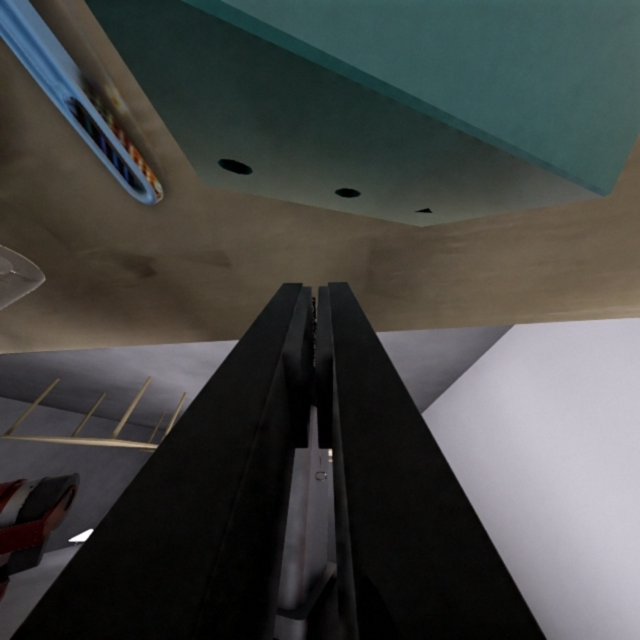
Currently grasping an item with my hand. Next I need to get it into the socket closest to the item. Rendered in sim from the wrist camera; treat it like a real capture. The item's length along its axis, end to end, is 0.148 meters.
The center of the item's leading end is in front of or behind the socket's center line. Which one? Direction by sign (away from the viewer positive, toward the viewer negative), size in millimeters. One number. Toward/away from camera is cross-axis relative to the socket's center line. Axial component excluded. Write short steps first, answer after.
Leading end at (313, 297), socket at (347, 193)
Gap along the axis ≈ 30.3 mm
Pushed straight in, it lands at (321, 190)
Its miss has a component of 1.0 px toward the viewer
Scale that way ≈ 1.26 px/mm
Offset = 1.0 / 1.26 = 0.8 mm
Answer: -0.8

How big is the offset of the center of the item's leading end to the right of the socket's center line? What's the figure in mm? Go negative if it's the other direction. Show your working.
Leading end at (313, 297), socket at (347, 193)
Gap along the axis ≈ 30.3 mm
Pushed straight in, it lands at (321, 190)
Its miss has a component of 25.9 px to the left
Scale that way ≈ 3.55 px/mm
Offset = 25.9 / 3.55 = 7.3 mm
Answer: -7.3

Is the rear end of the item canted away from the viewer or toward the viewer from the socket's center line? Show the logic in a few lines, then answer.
Leading end at (313, 297)
50 mm back along its center line: (317, 395)
If it were straight, that would be at (304, 418)
The difference has a component of 21.2 px away from the viewer
At about 1.68 px/mm, that's 21.2 / 1.68 = 12.6 mm
Its rear end leans asin(12.6 / 50) = 15° that way, so its leading end points toward the viewer
Answer: Away

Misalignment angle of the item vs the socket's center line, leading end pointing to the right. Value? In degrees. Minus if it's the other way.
-5

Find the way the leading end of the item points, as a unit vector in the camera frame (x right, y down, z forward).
[-0.02, -0.85, -0.53]
